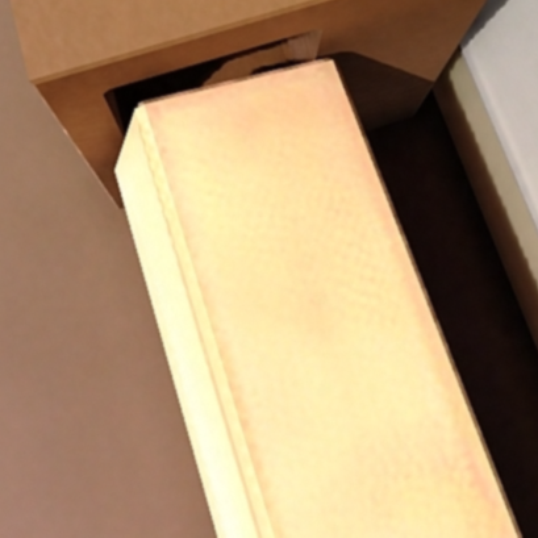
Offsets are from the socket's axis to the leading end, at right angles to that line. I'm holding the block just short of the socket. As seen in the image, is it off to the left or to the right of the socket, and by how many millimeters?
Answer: To the left, 0.8 mm
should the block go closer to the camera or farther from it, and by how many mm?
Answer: closer to the camera, 2.0 mm
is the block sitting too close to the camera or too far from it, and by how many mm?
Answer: too far from the camera, 2.0 mm
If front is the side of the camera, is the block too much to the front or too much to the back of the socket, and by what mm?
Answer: Too much to the back, 2.0 mm.
